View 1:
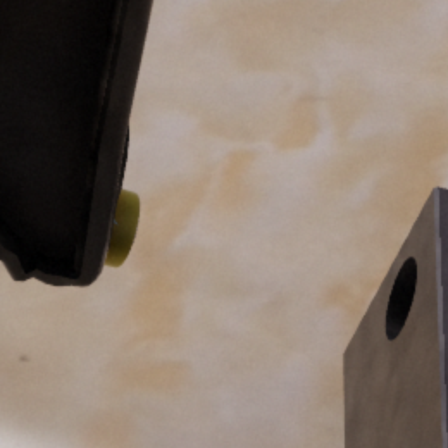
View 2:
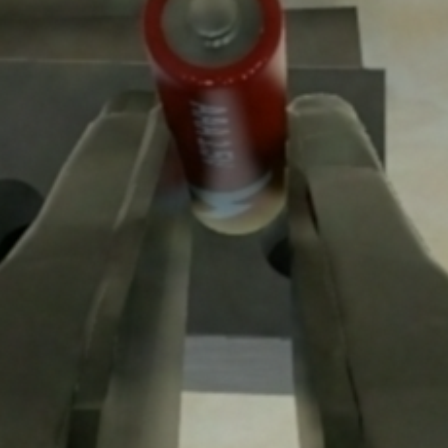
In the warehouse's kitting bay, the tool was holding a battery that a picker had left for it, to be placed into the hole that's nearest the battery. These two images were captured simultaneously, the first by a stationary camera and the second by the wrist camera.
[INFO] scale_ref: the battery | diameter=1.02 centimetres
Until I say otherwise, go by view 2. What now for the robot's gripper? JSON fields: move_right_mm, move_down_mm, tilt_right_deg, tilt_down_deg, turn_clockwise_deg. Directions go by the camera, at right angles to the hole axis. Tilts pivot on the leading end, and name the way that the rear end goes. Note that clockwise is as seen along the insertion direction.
{"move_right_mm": 6.6, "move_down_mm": -4.5, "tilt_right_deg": 0, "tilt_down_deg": 0, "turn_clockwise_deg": 0}
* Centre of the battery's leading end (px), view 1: [130, 231]
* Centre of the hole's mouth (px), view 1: [401, 298]
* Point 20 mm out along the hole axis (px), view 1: [259, 260]
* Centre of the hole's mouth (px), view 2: [306, 234]
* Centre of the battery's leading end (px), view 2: [236, 183]
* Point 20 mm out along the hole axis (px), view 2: [305, 190]
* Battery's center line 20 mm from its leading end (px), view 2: [227, 118]
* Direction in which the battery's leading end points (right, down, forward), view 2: [0.05, 0.43, 0.90]
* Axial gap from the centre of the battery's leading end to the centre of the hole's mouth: 39.5 mm
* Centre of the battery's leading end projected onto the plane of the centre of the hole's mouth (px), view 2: [251, 272]
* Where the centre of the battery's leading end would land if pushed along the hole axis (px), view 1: [415, 308]

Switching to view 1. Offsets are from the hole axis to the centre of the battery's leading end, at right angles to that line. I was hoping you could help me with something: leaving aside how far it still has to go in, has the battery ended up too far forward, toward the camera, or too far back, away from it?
forward

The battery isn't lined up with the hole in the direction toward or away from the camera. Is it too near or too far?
Too near
